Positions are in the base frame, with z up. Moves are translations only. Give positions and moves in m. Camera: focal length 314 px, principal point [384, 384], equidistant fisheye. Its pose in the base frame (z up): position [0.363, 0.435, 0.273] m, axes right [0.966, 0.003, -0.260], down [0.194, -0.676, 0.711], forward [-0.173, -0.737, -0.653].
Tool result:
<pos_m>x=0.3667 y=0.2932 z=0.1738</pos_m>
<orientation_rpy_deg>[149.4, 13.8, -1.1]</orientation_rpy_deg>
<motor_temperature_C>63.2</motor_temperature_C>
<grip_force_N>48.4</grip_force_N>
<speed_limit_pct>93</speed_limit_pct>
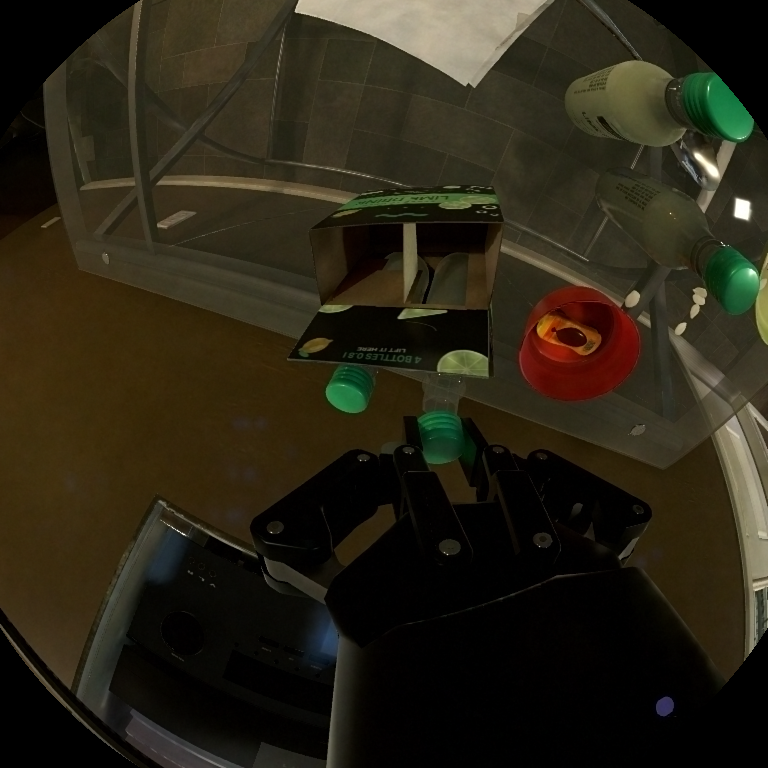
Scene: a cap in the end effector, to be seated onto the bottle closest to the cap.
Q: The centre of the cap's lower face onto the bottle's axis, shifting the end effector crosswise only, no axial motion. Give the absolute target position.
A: x=0.3659 y=0.2977 z=0.1738
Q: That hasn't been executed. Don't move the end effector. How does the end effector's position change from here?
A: x=0.0000 y=0.0000 z=0.0000
